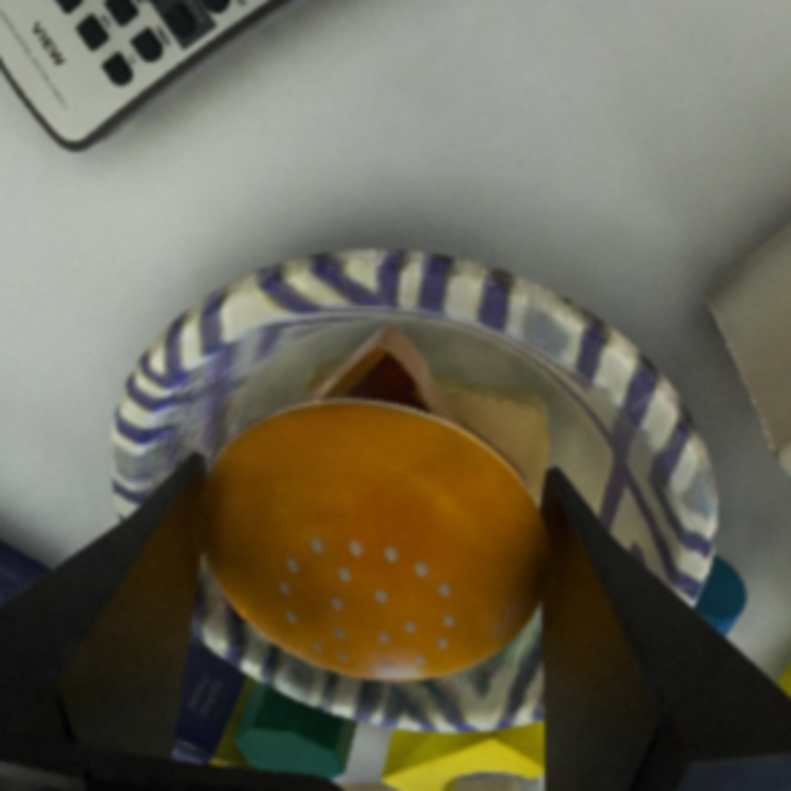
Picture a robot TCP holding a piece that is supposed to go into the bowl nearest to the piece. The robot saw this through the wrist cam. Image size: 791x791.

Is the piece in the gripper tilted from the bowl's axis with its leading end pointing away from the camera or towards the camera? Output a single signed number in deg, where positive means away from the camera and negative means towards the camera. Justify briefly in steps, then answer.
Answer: If it were straight, the piece would be seen about 45° from end-on
It's seen about 45° from end-on
Its rear end leans 45 - 45 = 0°
Final answer: 0

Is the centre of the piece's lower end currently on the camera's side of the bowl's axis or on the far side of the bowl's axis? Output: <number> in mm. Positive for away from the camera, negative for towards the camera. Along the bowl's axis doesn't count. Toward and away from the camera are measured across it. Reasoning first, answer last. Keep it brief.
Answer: Leading end at (373, 537), bowl at (393, 564)
Gap along the axis ≈ 9.6 mm
Pushed straight in, it lands at (381, 508)
Its miss has a component of 51.4 px towards the camera
Scale that way ≈ 3.12 px/mm
Offset = 51.4 / 3.12 = 16.5 mm
Final answer: -16.5

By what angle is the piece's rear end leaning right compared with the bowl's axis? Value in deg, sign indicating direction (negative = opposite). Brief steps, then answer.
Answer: Leading end at (373, 537)
20 mm back along its center line: (353, 608)
If it were straight, that would be at (351, 607)
The difference has a component of 1.8 px right
At about 5.23 px/mm, that's 1.8 / 5.23 = 0.3 mm
Its rear end leans asin(0.3 / 20) = 1° that way, so its leading end points left
Final answer: 1

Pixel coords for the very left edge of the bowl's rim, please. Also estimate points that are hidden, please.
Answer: (133, 489)

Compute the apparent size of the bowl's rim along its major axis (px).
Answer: 552 px

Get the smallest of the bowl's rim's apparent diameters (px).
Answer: 402 px

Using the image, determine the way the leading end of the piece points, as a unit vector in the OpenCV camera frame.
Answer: [0.24, -0.59, 0.77]
